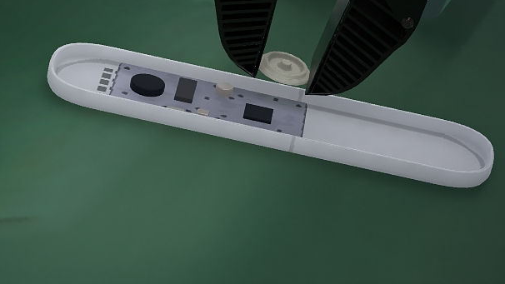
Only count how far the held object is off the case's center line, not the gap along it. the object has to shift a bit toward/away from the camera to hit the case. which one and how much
toward, 2.1 mm

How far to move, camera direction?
2.1 mm toward the camera.

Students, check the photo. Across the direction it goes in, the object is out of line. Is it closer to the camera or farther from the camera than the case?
Farther

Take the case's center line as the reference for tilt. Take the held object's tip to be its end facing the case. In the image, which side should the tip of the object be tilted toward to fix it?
Right

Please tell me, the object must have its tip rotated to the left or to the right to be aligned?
To the right.

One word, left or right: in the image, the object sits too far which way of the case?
right

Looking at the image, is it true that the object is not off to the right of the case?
No
